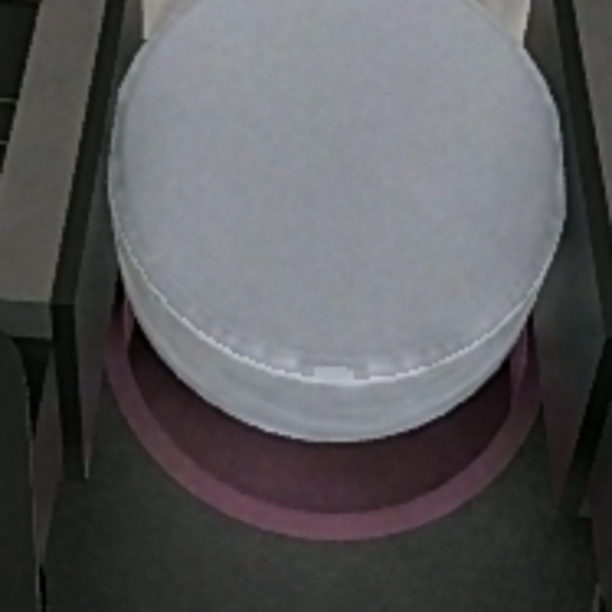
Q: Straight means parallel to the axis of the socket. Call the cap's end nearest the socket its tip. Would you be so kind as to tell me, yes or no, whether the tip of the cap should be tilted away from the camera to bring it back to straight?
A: No
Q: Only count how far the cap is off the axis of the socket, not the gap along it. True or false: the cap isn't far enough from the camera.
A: True
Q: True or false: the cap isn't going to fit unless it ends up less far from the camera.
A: False
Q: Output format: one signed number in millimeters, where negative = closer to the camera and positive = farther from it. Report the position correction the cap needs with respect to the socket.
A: 1
